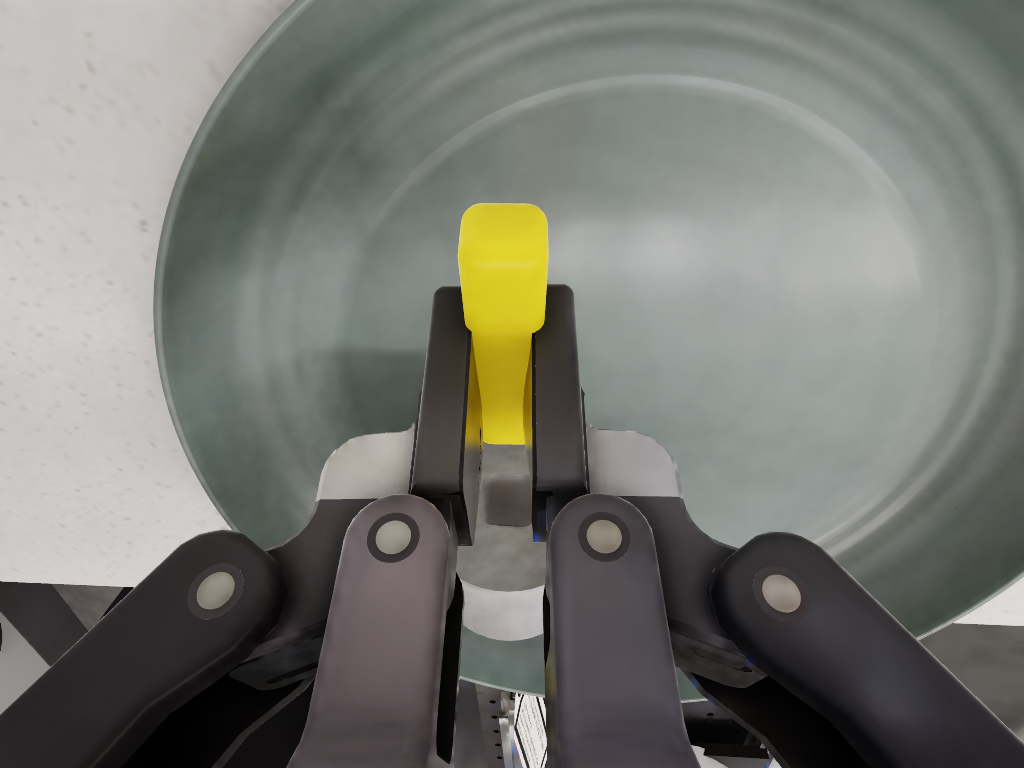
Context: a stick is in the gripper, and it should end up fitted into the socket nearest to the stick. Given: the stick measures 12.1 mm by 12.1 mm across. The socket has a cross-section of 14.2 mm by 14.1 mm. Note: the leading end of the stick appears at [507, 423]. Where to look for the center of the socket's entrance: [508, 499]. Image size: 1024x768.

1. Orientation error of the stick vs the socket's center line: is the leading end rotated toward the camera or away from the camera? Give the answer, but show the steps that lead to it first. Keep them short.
Leading end at [507, 423]
50 mm back along its center line: [503, 240]
If it were straight, that would be at [504, 223]
The difference has a component of 15.7 px toward the camera
At about 4.56 px/mm, that's 15.7 / 4.56 = 3.4 mm
Its back end leans asin(3.4 / 50) = 4° that way, so its leading end points away from the camera
Final answer: away

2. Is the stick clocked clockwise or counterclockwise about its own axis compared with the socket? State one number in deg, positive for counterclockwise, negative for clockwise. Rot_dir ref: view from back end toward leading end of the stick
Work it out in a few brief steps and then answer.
Across its leading end, its midline runs from [480, 423] to [534, 423]
Matched to the socket, that would run from [480, 422] to [534, 425]
So it's rolled about 3° counterclockwise
Final answer: 3

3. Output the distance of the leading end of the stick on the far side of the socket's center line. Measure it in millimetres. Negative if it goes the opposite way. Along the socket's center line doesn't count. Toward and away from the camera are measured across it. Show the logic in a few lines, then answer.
Leading end at [507, 423], socket at [508, 499]
Gap along the axis ≈ 30.0 mm
Pushed straight in, it lands at [508, 489]
Its miss has a component of 9.2 px away from the camera
Scale that way ≈ 3.65 px/mm
Offset = 9.2 / 3.65 = 2.5 mm
Final answer: 2.5

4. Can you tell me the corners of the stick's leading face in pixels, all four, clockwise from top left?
[481, 400], [534, 401], [534, 448], [479, 447]

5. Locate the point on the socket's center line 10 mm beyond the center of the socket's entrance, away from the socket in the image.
[508, 479]

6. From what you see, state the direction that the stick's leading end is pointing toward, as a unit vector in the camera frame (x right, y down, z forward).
[0.00, 0.56, 0.83]

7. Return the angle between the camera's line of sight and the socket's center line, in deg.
26°

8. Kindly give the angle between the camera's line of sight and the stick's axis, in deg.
30°
